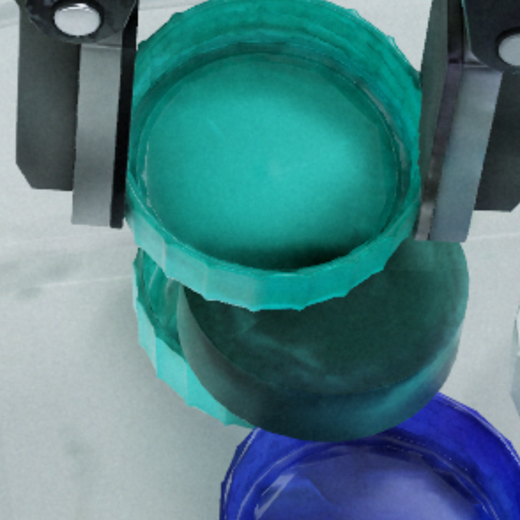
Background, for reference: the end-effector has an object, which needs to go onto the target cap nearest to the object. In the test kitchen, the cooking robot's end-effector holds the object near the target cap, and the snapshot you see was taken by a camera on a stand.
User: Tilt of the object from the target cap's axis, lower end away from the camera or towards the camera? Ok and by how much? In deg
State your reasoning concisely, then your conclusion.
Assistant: If it were straight, the object would be seen about 37° from end-on
It's seen about 27° from end-on
Its rear end leans 37 - 27 = 10° towards the camera, so its lower end points away from the camera
=> 10 degrees away
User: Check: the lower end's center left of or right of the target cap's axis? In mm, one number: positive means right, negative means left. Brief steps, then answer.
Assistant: Lower end at [266, 173], target cap at [325, 273]
Gap along the axis ≈ 13.3 mm
Pushed straight on, it lands at [259, 233]
Its miss has a component of 70.4 px left
Scale that way ≈ 7.67 px/mm
Offset = 70.4 / 7.67 = 9.2 mm
=> -9.2
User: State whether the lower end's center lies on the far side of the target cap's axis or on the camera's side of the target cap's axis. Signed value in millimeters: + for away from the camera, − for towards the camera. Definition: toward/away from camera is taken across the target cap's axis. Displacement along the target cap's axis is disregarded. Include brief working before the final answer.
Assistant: Lower end at [266, 173], target cap at [325, 273]
Gap along the axis ≈ 13.3 mm
Pushed straight on, it lands at [259, 233]
Its miss has a component of 30.8 px away from the camera
Scale that way ≈ 6.25 px/mm
Offset = 30.8 / 6.25 = 4.9 mm
=> 4.9
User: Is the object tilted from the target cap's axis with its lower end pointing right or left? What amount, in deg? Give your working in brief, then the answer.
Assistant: Lower end at [266, 173]
10 mm back along its center line: [272, 137]
If it were straight, that would be at [271, 125]
The difference has a component of 2.1 px right
At about 8.05 px/mm, that's 2.1 / 8.05 = 0.3 mm
Its rear end leans asin(0.3 / 10) = 2° that way, so its lower end points left
=> 2 degrees left
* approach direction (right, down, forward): [-0.05, 0.56, 0.83]
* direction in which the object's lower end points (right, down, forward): [-0.06, 0.41, 0.91]
